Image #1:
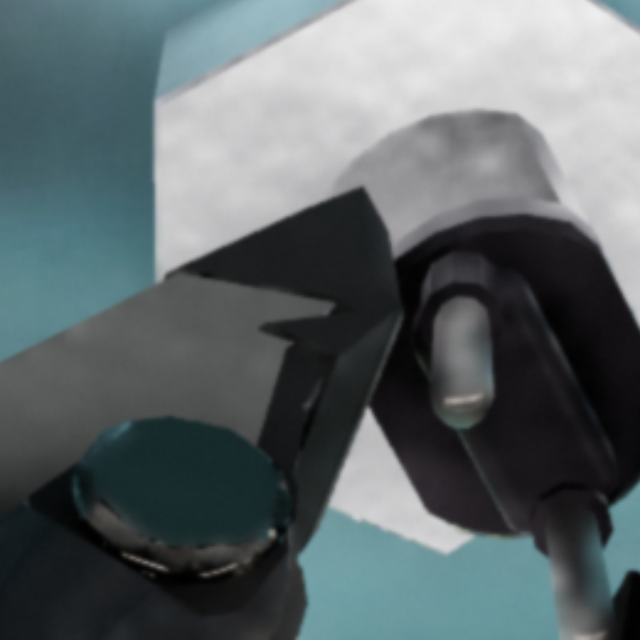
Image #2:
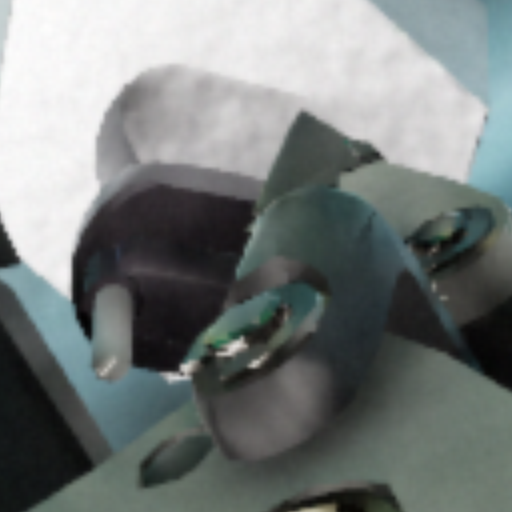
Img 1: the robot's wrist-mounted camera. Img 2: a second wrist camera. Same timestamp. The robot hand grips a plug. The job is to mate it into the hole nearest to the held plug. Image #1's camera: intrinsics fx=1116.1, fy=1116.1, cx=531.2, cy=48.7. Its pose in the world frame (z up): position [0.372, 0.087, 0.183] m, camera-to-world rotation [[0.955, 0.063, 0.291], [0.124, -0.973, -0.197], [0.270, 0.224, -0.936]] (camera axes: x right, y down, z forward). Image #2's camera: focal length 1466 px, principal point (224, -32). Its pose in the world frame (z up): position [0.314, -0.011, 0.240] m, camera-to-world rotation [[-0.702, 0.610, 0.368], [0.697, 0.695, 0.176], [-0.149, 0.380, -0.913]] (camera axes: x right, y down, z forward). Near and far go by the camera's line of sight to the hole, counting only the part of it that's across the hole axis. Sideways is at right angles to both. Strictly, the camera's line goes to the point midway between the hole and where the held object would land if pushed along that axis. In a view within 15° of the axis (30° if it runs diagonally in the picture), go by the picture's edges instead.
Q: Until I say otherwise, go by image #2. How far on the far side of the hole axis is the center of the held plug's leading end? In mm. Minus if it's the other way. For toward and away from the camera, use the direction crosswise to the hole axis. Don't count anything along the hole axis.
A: 0.0
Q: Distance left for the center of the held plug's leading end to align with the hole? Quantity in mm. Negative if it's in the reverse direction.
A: +0.2
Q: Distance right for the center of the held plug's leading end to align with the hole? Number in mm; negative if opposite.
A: -0.2
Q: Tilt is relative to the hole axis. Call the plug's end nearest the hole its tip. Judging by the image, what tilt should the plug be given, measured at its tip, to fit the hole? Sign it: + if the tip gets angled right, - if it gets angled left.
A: 9°
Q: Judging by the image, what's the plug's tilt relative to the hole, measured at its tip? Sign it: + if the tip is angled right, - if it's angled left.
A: -9°
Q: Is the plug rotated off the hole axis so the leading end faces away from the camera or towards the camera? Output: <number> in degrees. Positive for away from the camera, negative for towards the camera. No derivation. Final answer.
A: +10
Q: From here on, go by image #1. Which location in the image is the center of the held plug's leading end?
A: (510, 350)
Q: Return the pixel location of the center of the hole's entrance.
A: (463, 262)
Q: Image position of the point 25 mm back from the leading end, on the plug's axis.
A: (525, 505)
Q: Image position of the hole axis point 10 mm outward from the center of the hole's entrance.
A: (485, 303)
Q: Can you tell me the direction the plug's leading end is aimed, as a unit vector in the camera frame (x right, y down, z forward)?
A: [-0.06, -0.15, 0.99]
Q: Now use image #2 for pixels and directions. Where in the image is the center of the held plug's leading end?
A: (195, 257)
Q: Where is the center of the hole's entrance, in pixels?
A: (219, 171)
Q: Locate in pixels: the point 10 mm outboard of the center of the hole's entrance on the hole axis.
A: (207, 211)
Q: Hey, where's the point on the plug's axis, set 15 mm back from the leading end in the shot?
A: (199, 322)
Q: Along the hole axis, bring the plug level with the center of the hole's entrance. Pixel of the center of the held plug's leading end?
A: (221, 171)
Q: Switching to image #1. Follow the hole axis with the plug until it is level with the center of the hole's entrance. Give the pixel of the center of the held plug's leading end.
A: (463, 260)
